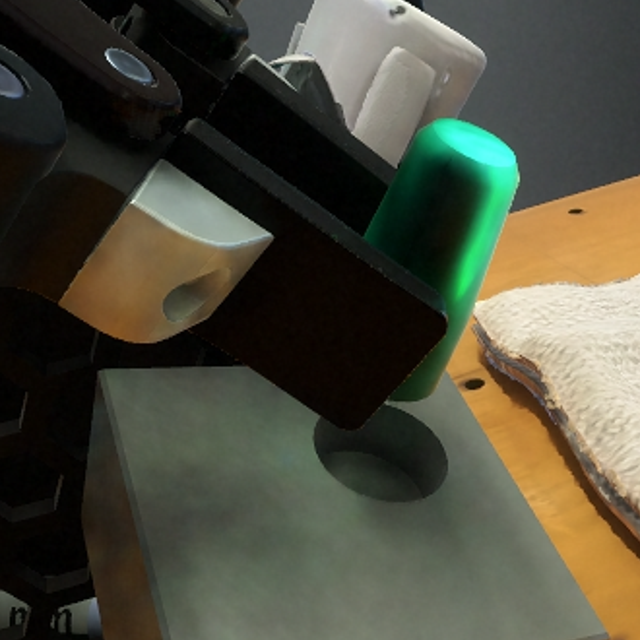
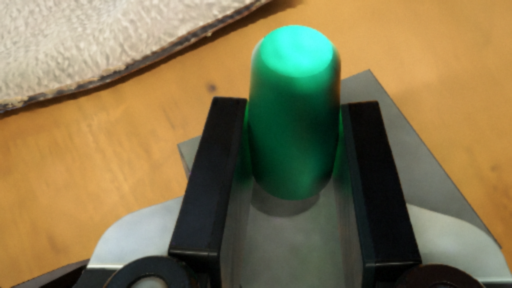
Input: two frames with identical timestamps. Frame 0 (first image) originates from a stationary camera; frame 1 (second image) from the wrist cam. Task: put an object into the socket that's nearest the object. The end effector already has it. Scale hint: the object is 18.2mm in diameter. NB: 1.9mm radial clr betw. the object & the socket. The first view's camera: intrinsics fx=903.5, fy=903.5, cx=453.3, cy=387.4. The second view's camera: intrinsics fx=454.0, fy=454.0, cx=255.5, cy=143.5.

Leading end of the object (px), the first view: [381, 358]
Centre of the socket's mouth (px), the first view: [381, 449]
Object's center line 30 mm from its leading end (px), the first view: [465, 176]
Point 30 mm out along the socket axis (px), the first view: [441, 292]
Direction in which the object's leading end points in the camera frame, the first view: [-0.39, 0.73, 0.56]
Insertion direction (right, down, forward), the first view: [-0.32, 0.75, 0.58]
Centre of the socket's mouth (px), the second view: [282, 176]
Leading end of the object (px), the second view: [291, 163]
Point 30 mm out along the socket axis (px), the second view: [291, 111]
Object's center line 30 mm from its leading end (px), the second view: [303, 66]
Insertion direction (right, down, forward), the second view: [-0.01, 0.49, 0.87]
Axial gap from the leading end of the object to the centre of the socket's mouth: 17.3 mm
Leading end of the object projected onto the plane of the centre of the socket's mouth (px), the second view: [286, 194]
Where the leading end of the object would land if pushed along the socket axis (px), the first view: [350, 445]
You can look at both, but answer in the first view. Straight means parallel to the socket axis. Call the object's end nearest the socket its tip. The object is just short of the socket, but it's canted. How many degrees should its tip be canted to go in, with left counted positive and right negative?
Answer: -4°
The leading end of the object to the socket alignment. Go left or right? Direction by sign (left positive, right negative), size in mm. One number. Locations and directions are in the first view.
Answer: -4.7
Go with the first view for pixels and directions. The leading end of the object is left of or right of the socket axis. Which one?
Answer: Left
